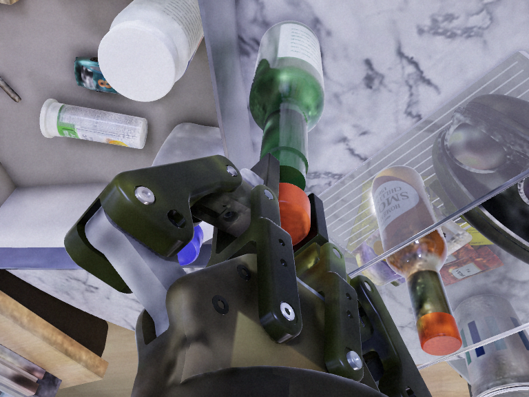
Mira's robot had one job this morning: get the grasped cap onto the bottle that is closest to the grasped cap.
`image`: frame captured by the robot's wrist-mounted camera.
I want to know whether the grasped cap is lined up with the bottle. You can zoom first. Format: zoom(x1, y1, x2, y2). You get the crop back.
zoom(240, 150, 340, 250)
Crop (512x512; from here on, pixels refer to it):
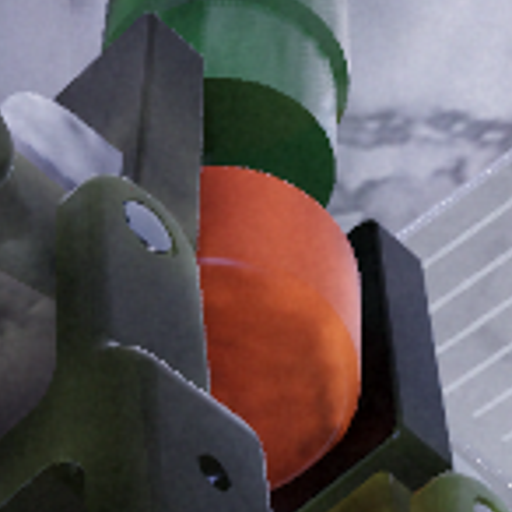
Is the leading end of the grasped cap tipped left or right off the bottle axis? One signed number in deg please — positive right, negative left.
2
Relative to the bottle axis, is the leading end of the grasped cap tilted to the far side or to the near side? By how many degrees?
8 deg to the far side
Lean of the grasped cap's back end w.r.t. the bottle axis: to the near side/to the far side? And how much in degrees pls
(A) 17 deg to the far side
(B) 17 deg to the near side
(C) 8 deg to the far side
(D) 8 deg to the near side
D
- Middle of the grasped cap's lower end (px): (217, 286)
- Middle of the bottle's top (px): (218, 172)
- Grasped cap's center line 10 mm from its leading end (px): (211, 351)
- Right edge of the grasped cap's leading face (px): (360, 295)
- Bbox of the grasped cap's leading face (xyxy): [76, 163, 360, 401]
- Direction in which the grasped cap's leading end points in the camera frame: [0.09, -0.54, 0.84]
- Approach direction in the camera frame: [0.06, -0.65, 0.75]
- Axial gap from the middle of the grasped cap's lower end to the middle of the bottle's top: 16.3 mm
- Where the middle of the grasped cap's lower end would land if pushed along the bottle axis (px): (222, 173)
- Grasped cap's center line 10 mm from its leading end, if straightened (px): (213, 363)
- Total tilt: 8 deg
